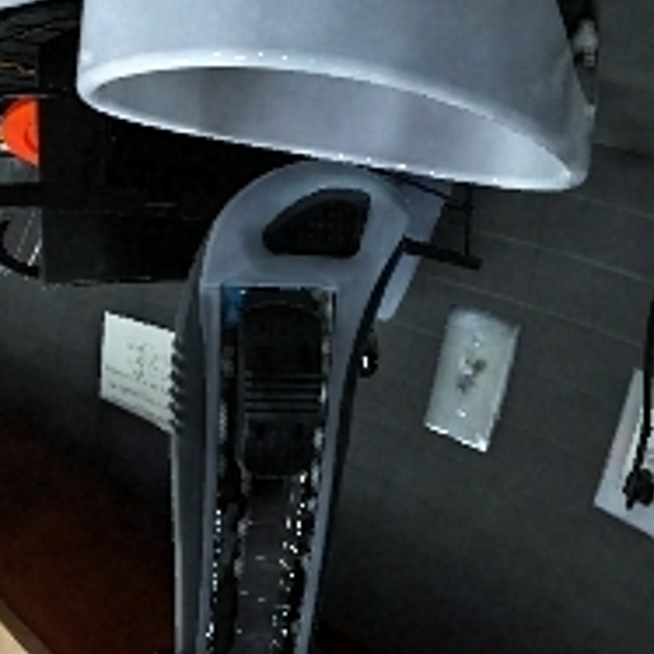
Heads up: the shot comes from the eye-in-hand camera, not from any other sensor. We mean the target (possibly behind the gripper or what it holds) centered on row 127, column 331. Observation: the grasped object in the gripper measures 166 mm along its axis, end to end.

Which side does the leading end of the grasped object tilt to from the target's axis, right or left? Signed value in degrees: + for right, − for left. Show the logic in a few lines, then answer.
Leading end at (326, 161)
50 mm back along its center line: (313, 408)
If it were straight, that would be at (292, 403)
The difference has a component of 21.6 px right
At about 4.88 px/mm, that's 21.6 / 4.88 = 4.4 mm
Its back end leans asin(4.4 / 50) = 5° that way, so its leading end points left
Answer: -5
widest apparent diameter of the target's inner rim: 473 px
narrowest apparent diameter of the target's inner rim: 78 px
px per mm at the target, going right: 5.9
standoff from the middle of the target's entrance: 5.2 mm
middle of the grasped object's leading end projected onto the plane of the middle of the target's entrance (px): (329, 136)
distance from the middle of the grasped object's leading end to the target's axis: 11.4 mm
